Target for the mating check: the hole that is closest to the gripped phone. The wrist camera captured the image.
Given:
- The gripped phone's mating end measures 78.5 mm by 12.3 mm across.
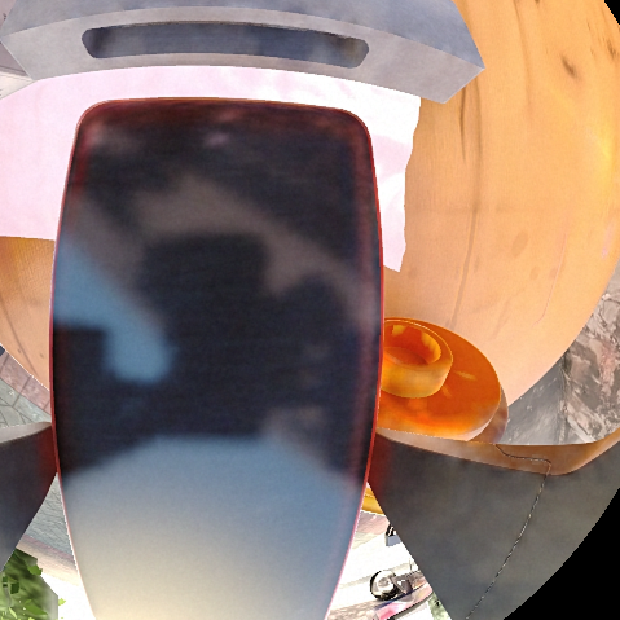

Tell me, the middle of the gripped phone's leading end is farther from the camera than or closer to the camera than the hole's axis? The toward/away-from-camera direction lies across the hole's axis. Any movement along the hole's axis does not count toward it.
Farther
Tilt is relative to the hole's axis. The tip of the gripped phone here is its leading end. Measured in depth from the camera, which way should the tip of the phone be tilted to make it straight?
Toward the camera
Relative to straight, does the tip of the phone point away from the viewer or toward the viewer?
away
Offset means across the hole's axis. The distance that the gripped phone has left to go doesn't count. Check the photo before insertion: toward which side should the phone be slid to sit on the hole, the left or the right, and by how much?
The left, 0.7 mm
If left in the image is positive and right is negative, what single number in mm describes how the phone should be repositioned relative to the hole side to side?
+0.7 mm
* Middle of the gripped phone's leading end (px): (225, 104)
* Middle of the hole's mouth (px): (225, 38)
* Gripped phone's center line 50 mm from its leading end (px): (218, 296)
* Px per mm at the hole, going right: 3.8
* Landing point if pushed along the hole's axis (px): (227, 59)
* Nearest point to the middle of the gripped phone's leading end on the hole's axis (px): (223, 84)
